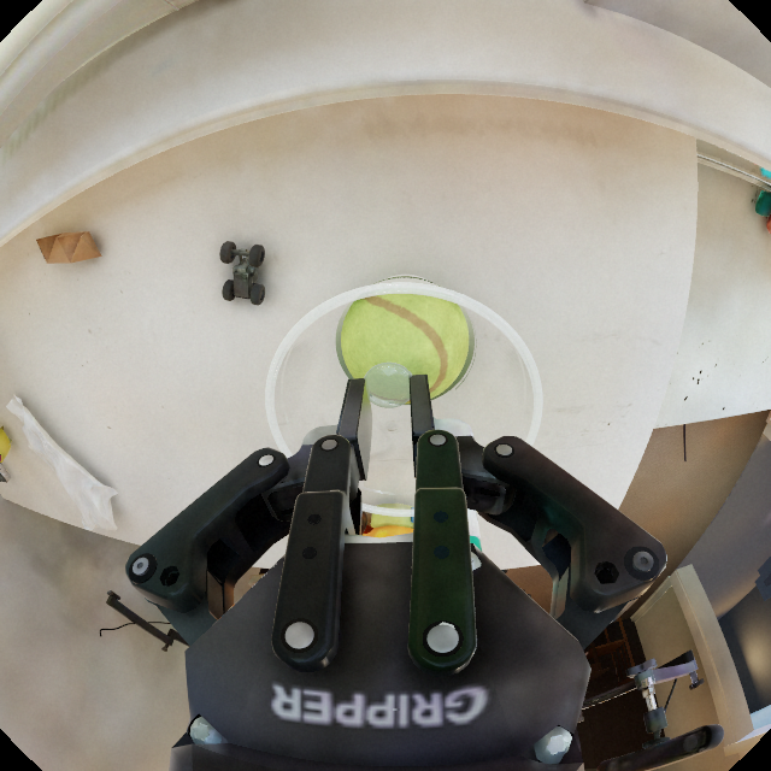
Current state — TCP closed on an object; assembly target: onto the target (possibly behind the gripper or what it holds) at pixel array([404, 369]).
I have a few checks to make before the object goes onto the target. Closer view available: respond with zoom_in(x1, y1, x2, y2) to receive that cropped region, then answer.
zoom_in(320, 310, 450, 440)
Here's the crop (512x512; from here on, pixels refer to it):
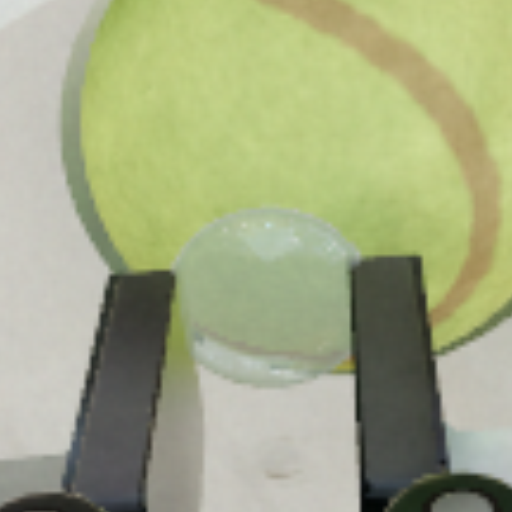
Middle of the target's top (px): [330, 236]
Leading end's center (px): [269, 283]
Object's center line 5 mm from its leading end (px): [269, 312]
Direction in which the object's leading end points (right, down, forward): [0.02, -0.57, 0.82]
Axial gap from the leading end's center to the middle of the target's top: 10.7 mm
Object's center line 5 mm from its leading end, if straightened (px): [267, 308]
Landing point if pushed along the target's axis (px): [274, 234]
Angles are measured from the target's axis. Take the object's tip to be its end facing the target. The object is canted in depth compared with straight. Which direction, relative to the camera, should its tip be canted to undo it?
Away from the camera
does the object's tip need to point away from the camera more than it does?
yes
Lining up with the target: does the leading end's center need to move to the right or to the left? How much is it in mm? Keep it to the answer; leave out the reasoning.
Right, 6.1 mm
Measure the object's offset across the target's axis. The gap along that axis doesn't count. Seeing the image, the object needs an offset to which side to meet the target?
The right
